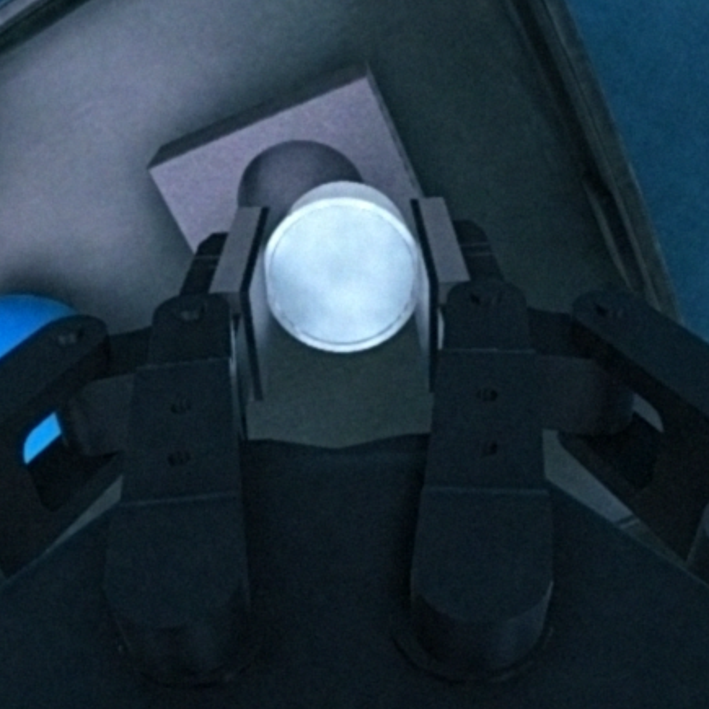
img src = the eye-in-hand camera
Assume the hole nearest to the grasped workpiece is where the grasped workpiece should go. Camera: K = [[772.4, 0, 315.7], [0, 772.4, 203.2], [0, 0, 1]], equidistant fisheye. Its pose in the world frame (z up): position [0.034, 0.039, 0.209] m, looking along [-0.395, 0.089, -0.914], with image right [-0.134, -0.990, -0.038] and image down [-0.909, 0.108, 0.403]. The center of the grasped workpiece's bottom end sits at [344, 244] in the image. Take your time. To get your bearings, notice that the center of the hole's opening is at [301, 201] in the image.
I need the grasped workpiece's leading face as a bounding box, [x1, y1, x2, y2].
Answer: [280, 180, 408, 305]

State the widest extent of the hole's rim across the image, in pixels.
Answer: 130 px

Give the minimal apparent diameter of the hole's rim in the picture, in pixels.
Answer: 118 px

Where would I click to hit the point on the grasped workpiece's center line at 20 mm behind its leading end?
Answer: [342, 271]

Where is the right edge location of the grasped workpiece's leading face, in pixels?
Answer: [408, 250]

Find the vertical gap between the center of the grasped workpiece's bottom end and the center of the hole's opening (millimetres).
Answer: 39.8 mm

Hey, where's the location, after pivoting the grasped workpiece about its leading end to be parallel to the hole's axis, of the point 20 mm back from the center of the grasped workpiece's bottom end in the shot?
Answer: [343, 291]

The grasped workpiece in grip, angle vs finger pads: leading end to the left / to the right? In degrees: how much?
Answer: 0°

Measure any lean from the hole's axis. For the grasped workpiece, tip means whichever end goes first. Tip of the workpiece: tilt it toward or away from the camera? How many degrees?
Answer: Toward, 12°

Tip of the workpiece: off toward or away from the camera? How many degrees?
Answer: Away, 12°

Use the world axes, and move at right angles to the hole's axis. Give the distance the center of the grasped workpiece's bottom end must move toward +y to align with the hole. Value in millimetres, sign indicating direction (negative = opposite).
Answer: 12.3

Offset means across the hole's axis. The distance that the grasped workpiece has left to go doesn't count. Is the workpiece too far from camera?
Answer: No

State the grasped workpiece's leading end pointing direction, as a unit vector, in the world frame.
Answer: [-0.21, 0.01, -0.98]

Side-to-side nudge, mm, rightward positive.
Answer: -10.9 mm

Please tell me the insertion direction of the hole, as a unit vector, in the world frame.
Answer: [0.00, 0.00, -1.00]

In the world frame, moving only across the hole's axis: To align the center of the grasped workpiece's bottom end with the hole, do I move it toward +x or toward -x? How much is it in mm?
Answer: -x, 5.9 mm

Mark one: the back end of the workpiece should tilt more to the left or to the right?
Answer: right

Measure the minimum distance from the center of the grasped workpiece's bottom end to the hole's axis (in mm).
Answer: 13.7 mm

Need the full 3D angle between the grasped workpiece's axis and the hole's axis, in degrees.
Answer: 12°
